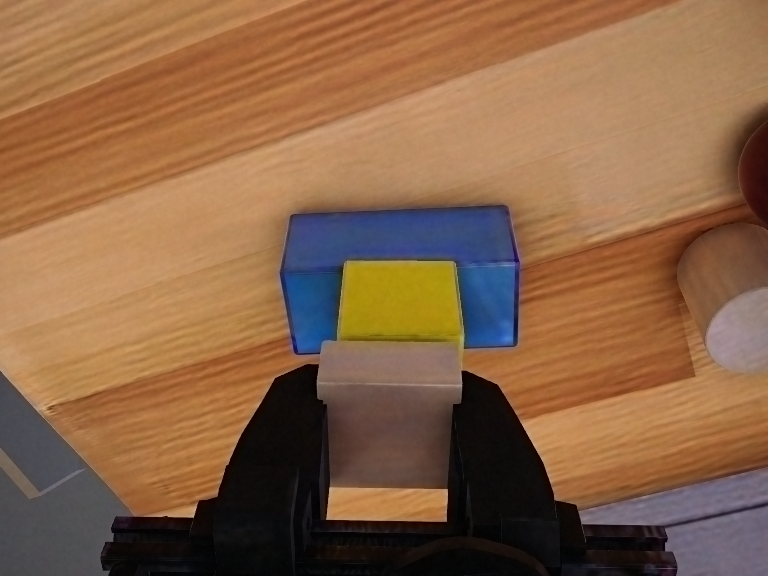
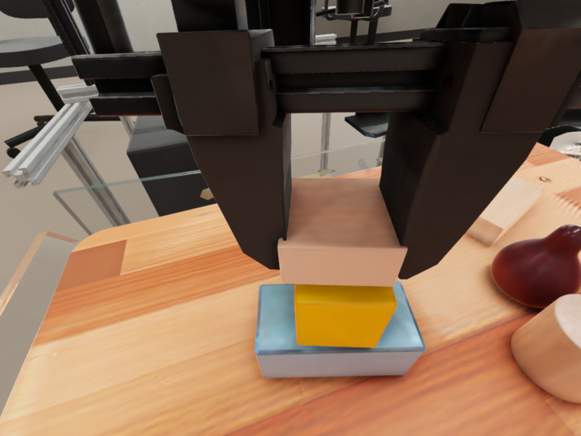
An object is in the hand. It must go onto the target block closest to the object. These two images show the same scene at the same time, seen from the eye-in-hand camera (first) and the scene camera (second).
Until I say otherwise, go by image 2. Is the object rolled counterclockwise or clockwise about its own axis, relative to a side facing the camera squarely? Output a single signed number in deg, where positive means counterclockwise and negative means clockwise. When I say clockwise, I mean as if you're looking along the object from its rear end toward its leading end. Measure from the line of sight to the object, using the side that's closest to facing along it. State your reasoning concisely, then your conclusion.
Across its leading end, its midline runs from [285, 243] to [382, 245]
Square to the camera, that would run from [286, 239] to [383, 250]
So it's rolled about 8° counterclockwise
So: +8
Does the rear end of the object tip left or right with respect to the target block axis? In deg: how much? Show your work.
Leading end at [333, 244]
10 mm back along its center line: [335, 220]
If it were straight, that would be at [336, 221]
The difference has a component of 0.3 px left
At about 3.64 px/mm, that's 0.3 / 3.64 = 0.1 mm
Its rear end leans asin(0.1 / 10) = 1° that way, so its leading end points right
So: left, 1°
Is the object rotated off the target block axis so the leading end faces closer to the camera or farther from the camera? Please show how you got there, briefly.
Leading end at [333, 244]
10 mm back along its center line: [335, 220]
If it were straight, that would be at [336, 221]
The difference has a component of 1.0 px farther from the camera
At about 2.45 px/mm, that's 1.0 / 2.45 = 0.4 mm
Its rear end leans asin(0.4 / 10) = 2° that way, so its leading end points closer to the camera
So: closer
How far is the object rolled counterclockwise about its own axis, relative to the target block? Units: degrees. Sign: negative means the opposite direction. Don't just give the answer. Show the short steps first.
Across its leading end, its midline runs from [285, 243] to [382, 245]
Matched to the target block, that would run from [285, 244] to [382, 245]
So it's rolled about 1° clockwise
So: -1
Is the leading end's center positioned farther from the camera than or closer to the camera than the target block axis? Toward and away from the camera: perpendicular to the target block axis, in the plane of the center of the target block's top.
farther
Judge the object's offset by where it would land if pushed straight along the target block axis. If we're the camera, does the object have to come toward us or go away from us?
toward us
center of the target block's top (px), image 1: [400, 385]
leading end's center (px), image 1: [389, 393]
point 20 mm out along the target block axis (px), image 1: [400, 449]
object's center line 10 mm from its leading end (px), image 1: [389, 424]
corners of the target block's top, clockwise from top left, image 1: [336, 335], [465, 335], [459, 431], [340, 430]
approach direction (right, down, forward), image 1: [0.02, -0.59, 0.81]
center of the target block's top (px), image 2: [340, 261]
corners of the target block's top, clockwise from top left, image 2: [296, 227], [377, 227], [399, 306], [293, 303]
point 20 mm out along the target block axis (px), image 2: [347, 213]
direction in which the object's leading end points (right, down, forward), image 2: [0.04, 0.76, 0.65]
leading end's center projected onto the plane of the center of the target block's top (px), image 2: [332, 255]
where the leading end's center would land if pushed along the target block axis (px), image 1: [390, 378]
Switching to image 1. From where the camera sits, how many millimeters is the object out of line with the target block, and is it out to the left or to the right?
2.4 mm, to the left
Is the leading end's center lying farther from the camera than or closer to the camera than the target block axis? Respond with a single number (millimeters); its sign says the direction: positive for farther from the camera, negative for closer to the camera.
-2.2
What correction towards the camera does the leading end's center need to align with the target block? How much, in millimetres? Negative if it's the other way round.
-2.2
